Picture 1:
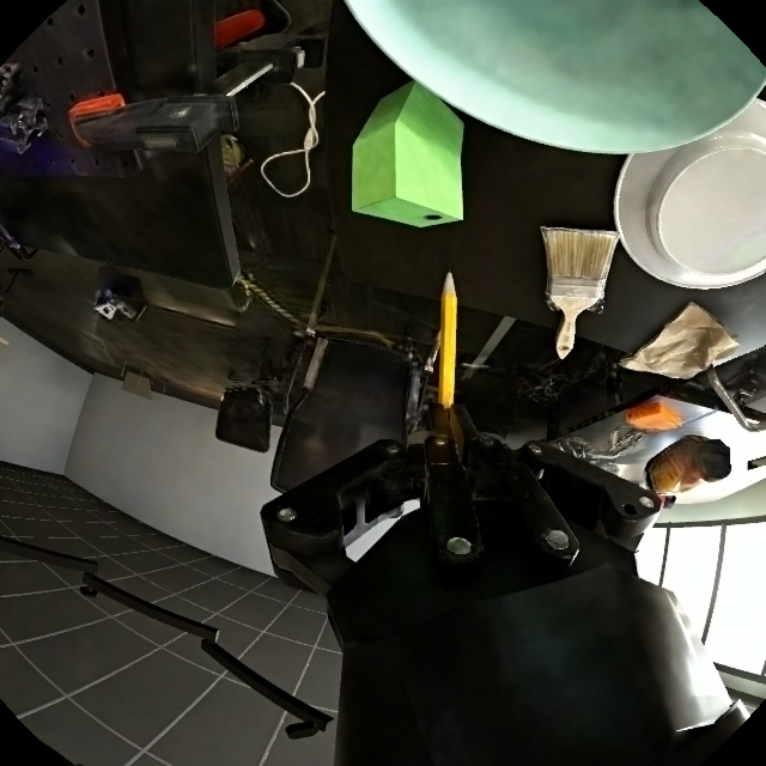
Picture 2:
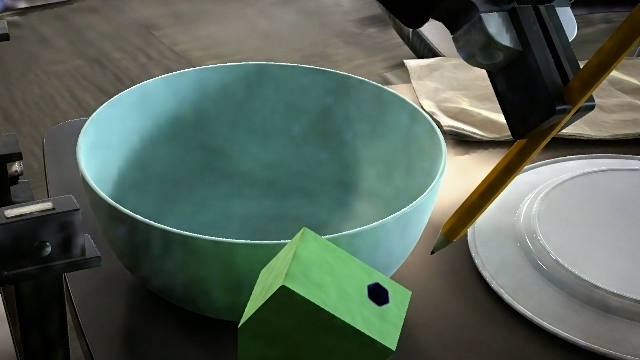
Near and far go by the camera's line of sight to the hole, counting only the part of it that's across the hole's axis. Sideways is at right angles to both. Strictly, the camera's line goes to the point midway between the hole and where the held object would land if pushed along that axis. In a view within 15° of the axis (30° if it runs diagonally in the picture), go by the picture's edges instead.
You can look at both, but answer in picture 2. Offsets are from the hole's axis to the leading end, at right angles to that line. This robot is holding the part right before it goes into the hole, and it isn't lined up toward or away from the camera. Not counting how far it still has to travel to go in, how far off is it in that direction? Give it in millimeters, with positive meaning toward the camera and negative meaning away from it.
-7.9 mm
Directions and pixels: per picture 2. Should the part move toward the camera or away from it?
toward
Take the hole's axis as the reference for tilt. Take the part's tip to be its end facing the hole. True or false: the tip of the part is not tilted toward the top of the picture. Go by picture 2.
True
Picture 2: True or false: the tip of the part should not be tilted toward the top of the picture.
False
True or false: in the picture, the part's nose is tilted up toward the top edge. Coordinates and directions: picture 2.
False
